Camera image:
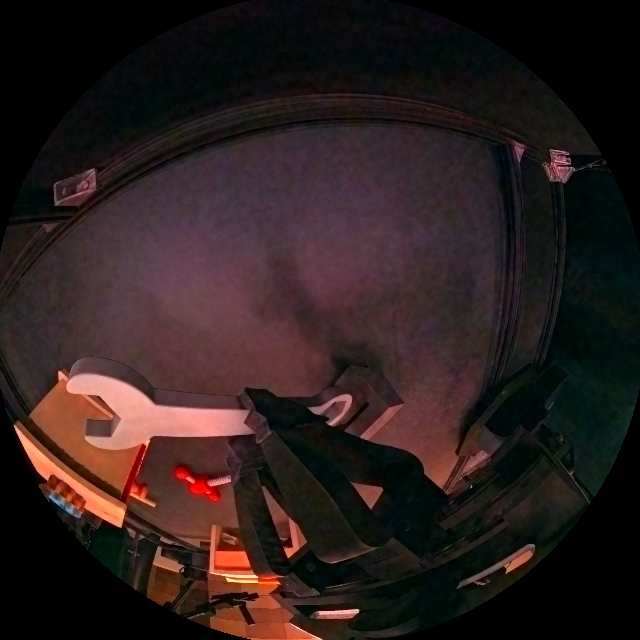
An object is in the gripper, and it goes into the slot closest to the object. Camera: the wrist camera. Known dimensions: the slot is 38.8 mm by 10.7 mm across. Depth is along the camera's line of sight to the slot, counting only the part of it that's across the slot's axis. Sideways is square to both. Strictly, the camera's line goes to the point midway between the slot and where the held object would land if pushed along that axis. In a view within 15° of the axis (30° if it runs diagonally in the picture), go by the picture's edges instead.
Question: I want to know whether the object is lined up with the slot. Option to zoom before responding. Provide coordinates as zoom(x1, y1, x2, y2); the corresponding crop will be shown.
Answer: zoom(100, 220, 400, 520)
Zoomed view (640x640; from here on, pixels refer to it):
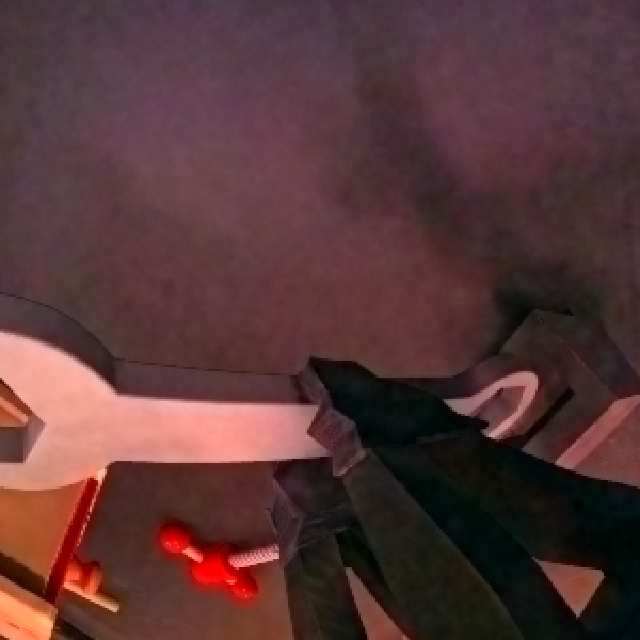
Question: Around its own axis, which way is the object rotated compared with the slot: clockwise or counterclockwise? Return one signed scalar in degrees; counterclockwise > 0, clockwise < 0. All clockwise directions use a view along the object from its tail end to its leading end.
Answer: 4
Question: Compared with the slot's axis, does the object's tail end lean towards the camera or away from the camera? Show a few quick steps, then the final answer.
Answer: If it were straight, the object would be seen about 32° from end-on
It's seen about 35° from end-on
Its tail end leans 35 - 32 = 3° away from the camera, so its leading end points towards the camera
So: Away
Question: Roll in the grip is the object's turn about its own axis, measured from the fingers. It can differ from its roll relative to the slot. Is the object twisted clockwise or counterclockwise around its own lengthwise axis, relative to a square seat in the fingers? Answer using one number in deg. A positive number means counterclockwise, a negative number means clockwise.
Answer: 3
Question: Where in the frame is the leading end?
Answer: (517, 400)
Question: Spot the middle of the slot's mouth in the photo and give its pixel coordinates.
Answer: (531, 419)
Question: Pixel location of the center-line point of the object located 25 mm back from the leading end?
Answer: (471, 406)
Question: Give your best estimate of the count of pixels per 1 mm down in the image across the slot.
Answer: 2.7
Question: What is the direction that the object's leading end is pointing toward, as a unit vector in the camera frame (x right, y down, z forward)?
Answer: [0.64, 0.23, 0.73]
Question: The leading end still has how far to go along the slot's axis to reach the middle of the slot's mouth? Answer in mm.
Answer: 7.3 mm
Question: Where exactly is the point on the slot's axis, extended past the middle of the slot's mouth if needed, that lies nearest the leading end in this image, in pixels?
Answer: (521, 421)
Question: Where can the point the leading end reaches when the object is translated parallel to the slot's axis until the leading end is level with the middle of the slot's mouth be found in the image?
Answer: (528, 399)
